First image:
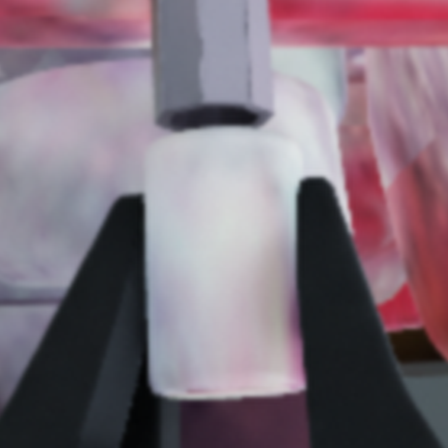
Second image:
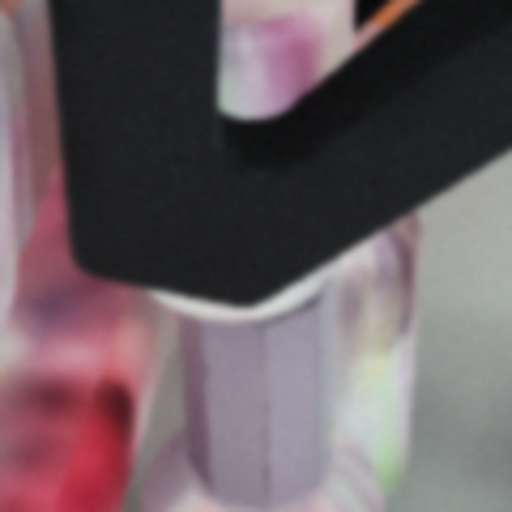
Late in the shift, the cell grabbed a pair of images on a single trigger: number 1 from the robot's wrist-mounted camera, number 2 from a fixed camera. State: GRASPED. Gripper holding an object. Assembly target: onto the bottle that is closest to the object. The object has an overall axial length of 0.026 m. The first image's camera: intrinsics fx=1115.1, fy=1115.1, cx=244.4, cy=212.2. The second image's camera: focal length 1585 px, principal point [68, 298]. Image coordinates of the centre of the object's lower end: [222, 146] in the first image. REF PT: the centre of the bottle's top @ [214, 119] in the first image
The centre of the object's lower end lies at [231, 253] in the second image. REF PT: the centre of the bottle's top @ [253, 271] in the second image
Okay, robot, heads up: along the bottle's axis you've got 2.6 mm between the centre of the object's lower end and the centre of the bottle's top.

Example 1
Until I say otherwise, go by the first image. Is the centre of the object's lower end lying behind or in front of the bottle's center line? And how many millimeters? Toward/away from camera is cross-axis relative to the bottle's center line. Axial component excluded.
2 mm behind
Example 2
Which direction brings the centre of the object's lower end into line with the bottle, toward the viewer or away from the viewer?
Toward
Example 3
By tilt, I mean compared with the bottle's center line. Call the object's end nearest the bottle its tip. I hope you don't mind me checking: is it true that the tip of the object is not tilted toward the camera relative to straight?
Yes
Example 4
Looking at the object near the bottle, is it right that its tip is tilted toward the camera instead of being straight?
No
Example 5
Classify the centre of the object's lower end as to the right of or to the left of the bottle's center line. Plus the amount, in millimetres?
1 mm right
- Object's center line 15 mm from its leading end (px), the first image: [228, 286]
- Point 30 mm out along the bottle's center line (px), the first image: [228, 407]
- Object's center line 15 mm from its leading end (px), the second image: [231, 100]
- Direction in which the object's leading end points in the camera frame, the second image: [0.07, 0.72, 0.69]
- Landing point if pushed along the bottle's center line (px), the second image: [232, 277]
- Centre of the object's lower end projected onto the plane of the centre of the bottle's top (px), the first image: [221, 123]
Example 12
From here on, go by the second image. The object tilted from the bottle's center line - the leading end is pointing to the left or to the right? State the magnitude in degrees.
2 degrees left
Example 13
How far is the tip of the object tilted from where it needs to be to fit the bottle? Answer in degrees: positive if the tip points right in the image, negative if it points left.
-2°
